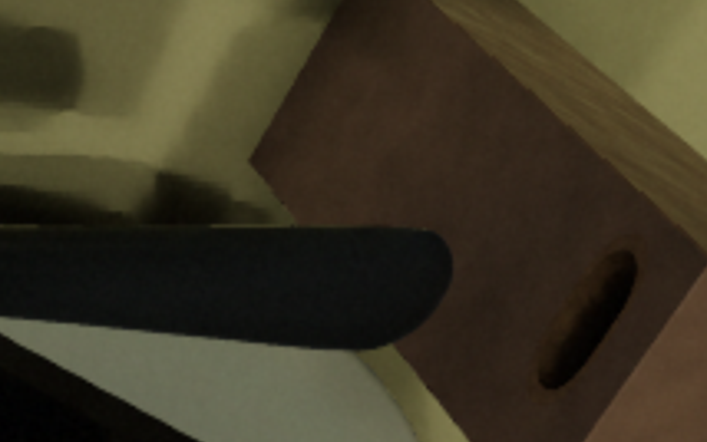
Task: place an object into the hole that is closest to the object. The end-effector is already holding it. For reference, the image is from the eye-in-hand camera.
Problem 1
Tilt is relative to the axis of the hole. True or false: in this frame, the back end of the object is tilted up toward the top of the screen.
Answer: False
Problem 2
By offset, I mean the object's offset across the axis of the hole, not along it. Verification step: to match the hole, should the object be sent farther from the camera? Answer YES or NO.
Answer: NO
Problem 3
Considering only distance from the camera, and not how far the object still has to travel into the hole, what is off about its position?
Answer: It is too far from the camera
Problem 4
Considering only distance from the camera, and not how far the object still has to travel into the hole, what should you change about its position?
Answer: Move it closer to the camera
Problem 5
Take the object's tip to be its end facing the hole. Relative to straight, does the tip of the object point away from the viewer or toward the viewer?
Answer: away
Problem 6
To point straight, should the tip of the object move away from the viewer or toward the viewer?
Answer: toward
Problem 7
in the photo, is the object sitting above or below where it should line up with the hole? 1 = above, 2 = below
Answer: 2
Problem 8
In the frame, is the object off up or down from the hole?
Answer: down
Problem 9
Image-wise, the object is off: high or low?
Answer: Low
